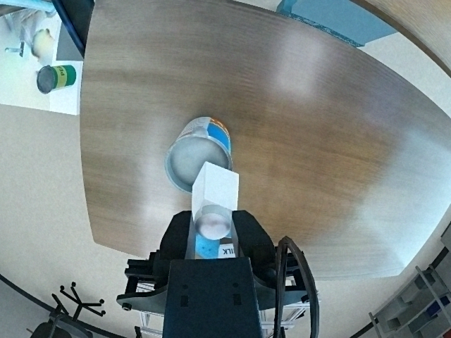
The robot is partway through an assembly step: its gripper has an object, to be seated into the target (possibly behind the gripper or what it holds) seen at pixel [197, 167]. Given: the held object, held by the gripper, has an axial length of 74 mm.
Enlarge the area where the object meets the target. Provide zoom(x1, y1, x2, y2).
zoom(140, 80, 300, 240)
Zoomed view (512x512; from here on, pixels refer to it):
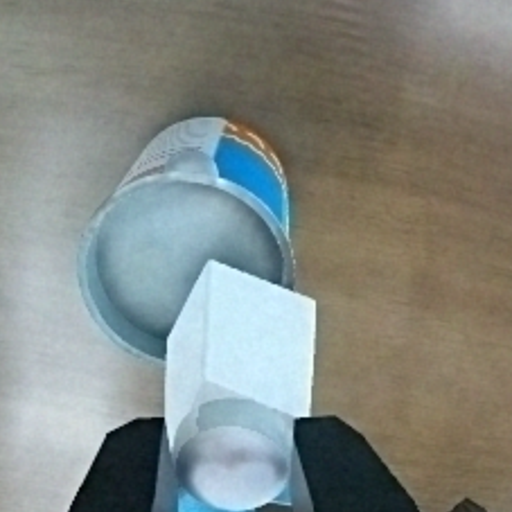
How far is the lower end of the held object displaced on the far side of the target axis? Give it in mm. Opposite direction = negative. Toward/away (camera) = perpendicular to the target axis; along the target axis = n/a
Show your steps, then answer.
Leading end at (242, 321), target at (184, 277)
Gap along the axis ≈ 1.5 mm
Pushed straight in, it lands at (242, 319)
Its miss has a component of 30.6 px to the far side
Scale that way ≈ 2.92 px/mm
Offset = 30.6 / 2.92 = 10.5 mm
So: 10.5
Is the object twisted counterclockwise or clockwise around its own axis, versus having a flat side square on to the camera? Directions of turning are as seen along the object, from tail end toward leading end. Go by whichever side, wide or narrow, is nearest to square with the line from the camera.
clockwise
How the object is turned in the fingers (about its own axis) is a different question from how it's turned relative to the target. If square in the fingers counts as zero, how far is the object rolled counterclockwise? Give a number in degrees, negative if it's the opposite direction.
-27
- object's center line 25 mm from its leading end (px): (238, 364)
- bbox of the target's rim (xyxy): [86, 181, 284, 363]
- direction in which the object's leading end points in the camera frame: [0.00, -0.42, 0.91]
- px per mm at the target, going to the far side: 3.0
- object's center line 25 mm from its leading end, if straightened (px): (238, 365)
